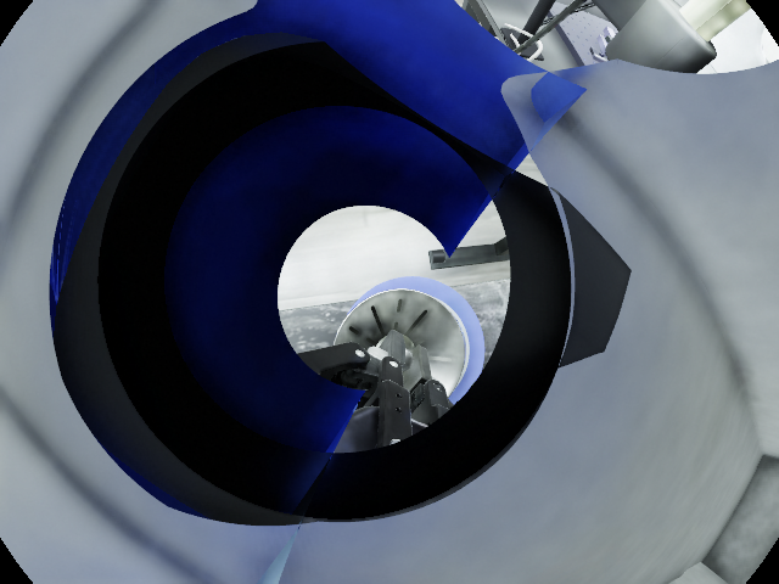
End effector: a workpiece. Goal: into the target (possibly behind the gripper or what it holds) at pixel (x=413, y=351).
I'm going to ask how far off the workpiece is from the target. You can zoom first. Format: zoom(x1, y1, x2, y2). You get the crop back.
zoom(280, 220, 510, 450)
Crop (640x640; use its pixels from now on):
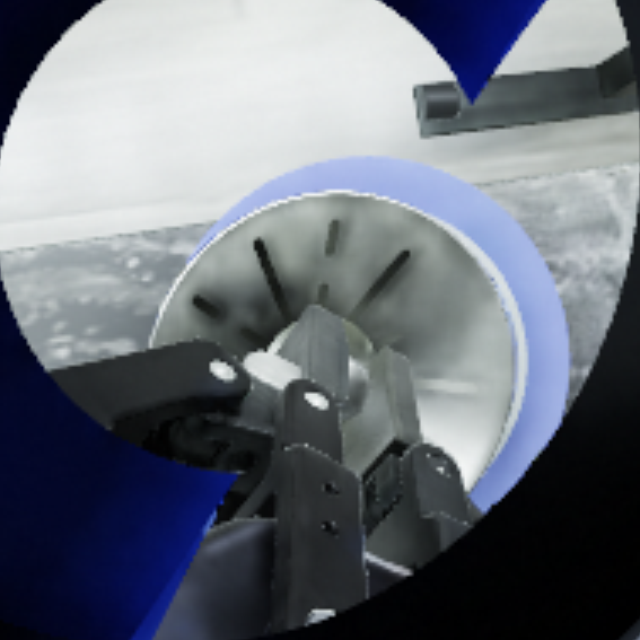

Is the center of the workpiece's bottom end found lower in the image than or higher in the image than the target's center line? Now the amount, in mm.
1 mm lower

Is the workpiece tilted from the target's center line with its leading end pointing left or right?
Left

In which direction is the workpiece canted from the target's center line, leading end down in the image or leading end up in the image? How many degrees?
4.8 deg up
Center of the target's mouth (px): (372, 365)
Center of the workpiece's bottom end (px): (320, 372)
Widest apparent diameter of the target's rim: 305 px
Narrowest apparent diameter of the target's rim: 296 px
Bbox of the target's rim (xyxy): [218, 213, 518, 514]
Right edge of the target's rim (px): (520, 361)
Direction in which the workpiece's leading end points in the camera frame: [-0.24, 0.03, 0.97]

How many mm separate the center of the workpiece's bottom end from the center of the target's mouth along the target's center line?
Unclear from nearly end-on: about 1 to 24 mm. A look from the side would help.
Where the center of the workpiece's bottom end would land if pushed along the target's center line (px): (315, 369)
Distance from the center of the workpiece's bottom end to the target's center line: 14 mm
